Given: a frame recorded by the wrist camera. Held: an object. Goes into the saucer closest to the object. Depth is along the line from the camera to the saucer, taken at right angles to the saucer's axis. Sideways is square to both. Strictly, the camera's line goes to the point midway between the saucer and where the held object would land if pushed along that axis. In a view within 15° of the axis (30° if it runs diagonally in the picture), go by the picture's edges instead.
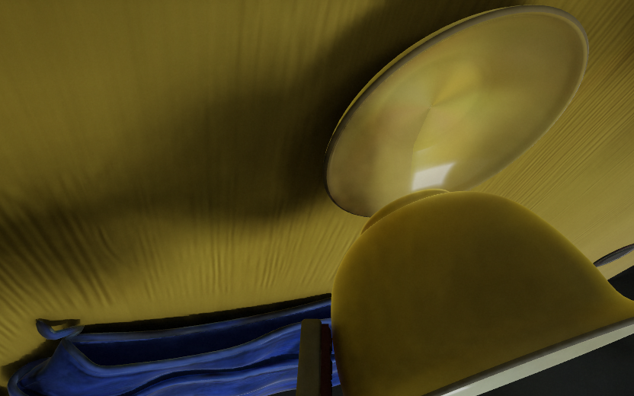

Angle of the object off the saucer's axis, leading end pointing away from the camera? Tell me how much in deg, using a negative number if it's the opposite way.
1
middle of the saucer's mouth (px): (451, 139)
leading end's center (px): (406, 220)
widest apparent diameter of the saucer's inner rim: 289 px
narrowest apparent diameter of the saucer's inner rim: 138 px
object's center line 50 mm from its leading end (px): (479, 366)
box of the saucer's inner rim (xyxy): [330, 16, 582, 215]
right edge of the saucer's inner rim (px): (582, 63)
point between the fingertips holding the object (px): (343, 333)
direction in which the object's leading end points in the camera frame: [-0.31, -0.84, 0.45]
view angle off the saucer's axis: 60 deg
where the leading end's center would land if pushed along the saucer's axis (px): (379, 166)
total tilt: 1 deg
